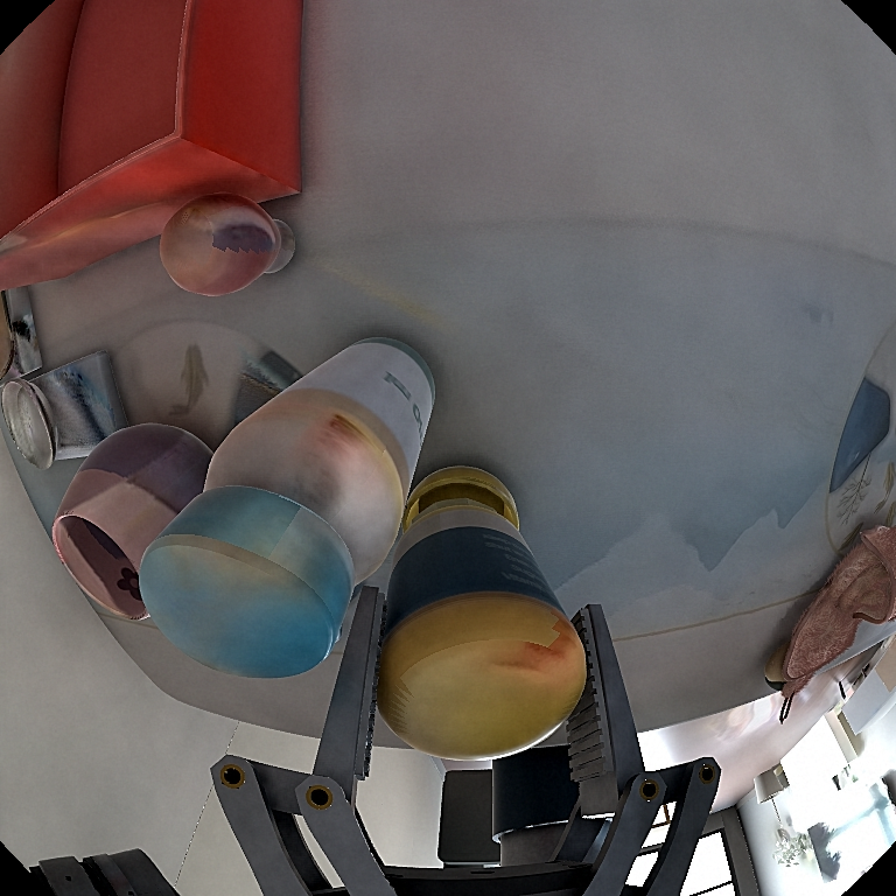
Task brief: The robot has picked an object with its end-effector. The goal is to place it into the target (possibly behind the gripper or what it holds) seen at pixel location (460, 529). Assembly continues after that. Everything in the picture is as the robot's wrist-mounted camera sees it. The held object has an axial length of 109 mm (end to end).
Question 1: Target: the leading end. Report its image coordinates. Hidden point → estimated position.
[457, 548]
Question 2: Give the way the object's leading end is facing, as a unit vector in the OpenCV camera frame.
[-0.05, -0.20, 0.98]
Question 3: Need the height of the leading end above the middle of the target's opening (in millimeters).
13 mm
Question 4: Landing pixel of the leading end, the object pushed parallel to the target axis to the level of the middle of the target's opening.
[458, 533]
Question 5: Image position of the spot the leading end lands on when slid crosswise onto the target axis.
[459, 544]
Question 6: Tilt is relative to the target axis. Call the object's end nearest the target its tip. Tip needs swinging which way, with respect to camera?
Toward the camera.
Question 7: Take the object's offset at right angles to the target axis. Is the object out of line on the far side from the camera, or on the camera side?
On the far side from the camera, 2 mm.
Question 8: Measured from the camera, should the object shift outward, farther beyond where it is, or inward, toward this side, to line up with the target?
Inward
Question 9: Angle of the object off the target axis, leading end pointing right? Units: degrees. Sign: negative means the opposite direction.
-5.7
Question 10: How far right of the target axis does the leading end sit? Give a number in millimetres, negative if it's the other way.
-1
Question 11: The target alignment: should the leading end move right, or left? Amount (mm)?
right, 1 mm
